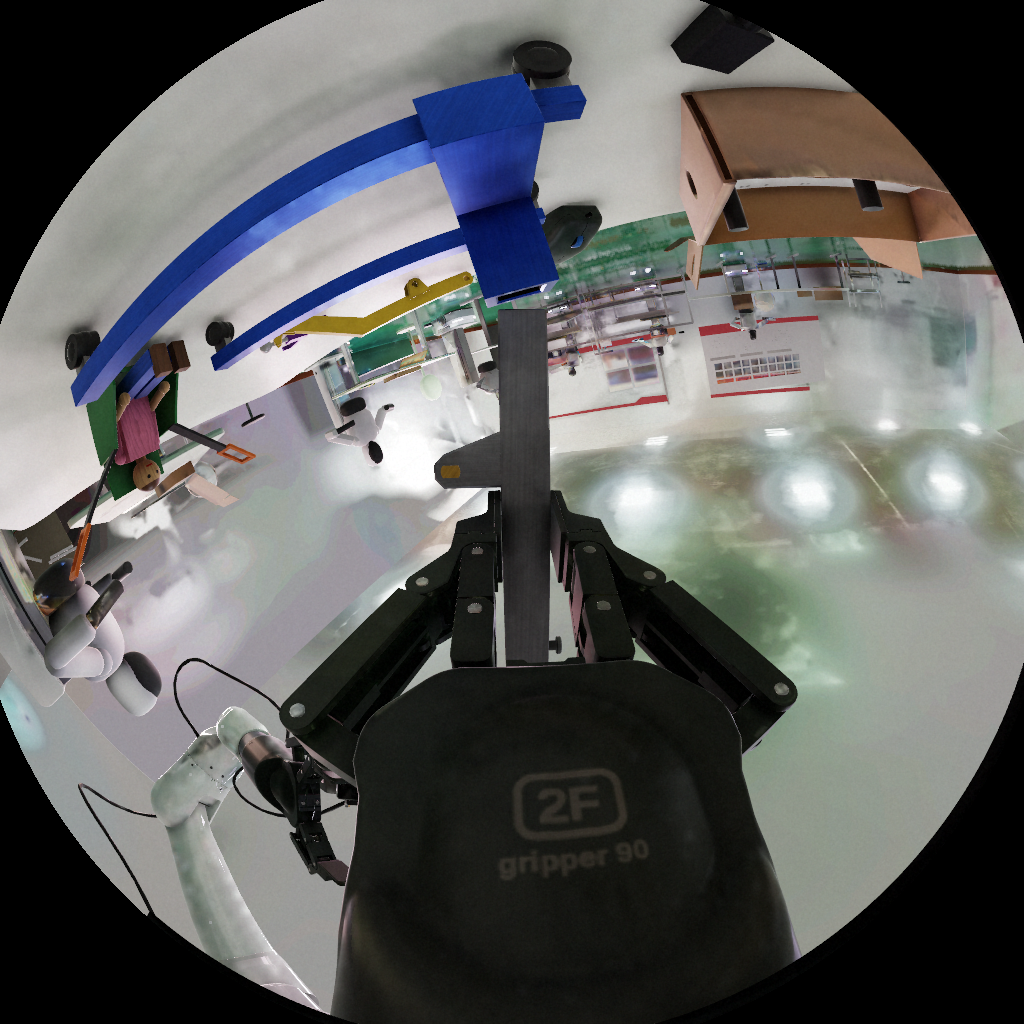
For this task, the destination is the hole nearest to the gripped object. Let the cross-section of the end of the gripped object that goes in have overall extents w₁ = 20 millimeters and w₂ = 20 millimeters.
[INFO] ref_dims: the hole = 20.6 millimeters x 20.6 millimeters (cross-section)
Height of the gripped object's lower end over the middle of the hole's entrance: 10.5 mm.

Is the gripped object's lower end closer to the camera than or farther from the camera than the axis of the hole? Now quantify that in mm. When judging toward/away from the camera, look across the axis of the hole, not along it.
Hard to tell from this view: somewhere between 16.0 mm closer and 1.0 mm closer. I'd look again from closer, or from another side.

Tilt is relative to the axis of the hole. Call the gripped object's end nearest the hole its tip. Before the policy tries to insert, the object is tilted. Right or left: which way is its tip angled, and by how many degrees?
Right, 14 degrees

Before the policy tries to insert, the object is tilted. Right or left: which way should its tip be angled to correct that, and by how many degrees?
Left, 14 degrees

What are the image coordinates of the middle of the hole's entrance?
(520, 294)

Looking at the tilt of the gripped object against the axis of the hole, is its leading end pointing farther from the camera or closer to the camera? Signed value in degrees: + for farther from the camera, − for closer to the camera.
16

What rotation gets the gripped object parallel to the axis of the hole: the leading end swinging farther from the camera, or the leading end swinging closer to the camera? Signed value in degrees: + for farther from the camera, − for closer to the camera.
-16

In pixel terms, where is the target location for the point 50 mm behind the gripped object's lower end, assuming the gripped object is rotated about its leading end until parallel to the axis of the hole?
(552, 421)

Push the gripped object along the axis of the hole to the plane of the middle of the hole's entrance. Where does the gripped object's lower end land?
(514, 294)

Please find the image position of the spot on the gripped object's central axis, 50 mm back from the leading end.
(523, 428)

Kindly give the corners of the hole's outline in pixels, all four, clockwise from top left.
(497, 297), (545, 284), (541, 291), (498, 303)

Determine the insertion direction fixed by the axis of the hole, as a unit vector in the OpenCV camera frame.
[-0.29, -0.87, -0.40]

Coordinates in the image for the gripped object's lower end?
(521, 316)

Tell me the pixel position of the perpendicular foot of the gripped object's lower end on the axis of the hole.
(527, 315)

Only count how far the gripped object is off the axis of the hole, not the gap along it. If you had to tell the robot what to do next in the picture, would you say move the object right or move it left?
I'd say move it right.

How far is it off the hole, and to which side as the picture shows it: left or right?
2.6 mm to the left
